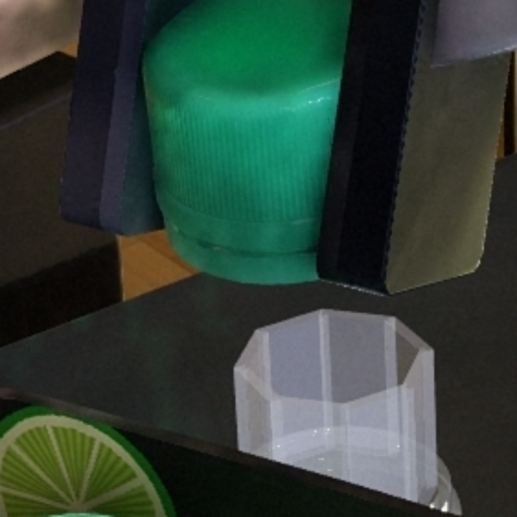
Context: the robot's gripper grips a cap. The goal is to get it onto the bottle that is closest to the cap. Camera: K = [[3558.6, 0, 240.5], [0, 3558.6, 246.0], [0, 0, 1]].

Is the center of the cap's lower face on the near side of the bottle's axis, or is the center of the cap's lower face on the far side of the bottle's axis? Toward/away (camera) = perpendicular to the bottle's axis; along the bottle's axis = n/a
Near side
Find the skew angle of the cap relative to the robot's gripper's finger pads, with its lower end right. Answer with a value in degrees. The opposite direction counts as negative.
1
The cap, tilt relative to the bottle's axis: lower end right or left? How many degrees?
Right, 3°
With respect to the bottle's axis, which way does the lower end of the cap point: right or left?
Right
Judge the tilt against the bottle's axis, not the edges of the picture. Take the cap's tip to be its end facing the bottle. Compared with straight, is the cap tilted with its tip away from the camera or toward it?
It's tilted with its tip away from the camera.
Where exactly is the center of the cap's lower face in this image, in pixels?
(290, 216)
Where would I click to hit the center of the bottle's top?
(334, 359)
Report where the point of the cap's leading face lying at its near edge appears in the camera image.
(293, 285)
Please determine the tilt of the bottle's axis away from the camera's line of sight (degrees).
59°
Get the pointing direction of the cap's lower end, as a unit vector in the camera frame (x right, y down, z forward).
[0.10, 0.84, 0.53]
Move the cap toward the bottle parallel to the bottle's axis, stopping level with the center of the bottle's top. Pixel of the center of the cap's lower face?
(299, 393)
